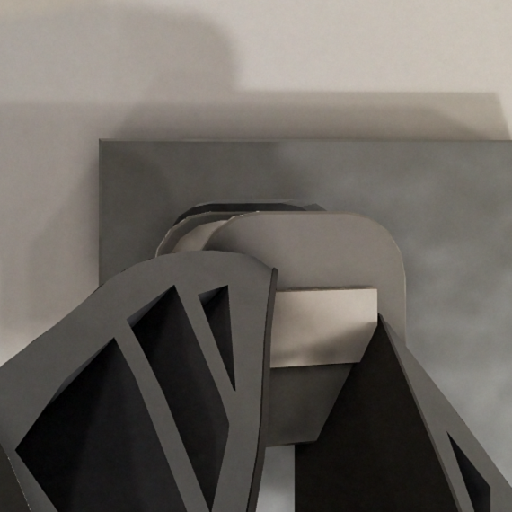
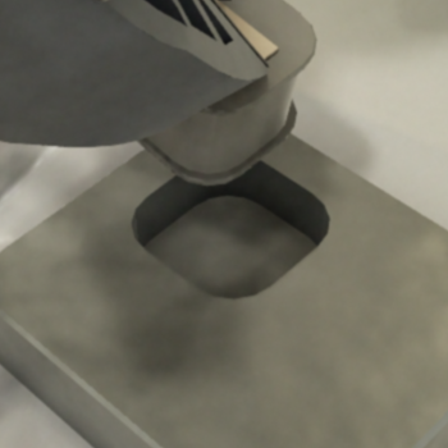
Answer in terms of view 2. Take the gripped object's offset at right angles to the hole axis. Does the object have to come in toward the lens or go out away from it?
in
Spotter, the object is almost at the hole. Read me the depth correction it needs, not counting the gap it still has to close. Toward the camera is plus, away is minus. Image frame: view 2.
+3.2 mm
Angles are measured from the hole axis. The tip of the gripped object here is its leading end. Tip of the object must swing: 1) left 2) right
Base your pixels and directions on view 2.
2
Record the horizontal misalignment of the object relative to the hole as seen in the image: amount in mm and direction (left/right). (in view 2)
4.4 mm left
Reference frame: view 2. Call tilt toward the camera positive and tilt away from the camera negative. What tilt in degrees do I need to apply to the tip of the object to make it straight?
+10°
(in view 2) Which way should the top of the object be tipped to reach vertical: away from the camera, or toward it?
away
